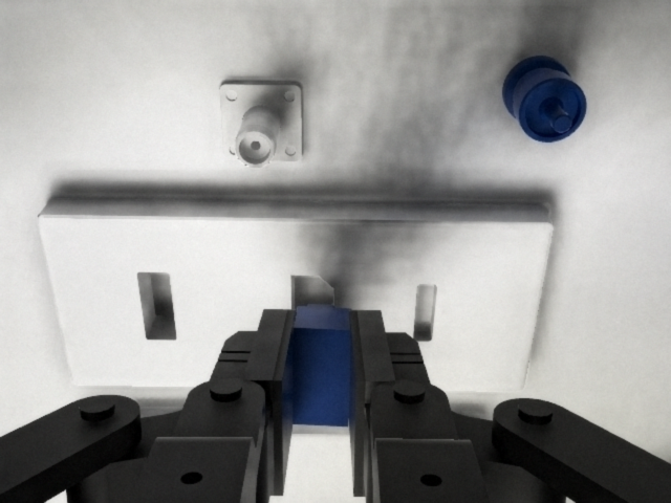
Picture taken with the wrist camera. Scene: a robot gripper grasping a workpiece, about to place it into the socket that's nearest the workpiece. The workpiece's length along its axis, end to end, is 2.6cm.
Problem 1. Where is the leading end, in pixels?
[323, 337]
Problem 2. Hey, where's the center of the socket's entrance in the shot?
[312, 308]
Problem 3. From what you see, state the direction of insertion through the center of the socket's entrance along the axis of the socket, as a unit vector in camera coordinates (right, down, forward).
[0.01, -0.50, 0.87]
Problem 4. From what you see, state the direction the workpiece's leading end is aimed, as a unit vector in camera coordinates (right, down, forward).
[0.00, -0.20, 0.98]
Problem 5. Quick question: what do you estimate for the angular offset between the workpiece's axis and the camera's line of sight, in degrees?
18 degrees
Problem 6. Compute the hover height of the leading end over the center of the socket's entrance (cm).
0.44 cm
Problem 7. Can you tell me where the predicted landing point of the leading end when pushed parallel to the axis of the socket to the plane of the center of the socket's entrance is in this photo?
[323, 326]
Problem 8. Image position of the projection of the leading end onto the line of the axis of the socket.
[312, 319]
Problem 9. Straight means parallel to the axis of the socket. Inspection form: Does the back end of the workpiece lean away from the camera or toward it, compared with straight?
The back end leans 19° toward the camera.
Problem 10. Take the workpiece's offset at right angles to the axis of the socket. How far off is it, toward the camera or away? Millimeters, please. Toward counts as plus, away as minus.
-5.2 mm
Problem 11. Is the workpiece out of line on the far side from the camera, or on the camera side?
On the far side from the camera, 5.2 mm.
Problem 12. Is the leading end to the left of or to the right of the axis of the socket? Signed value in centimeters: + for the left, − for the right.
-0.28
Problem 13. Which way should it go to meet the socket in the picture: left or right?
Left
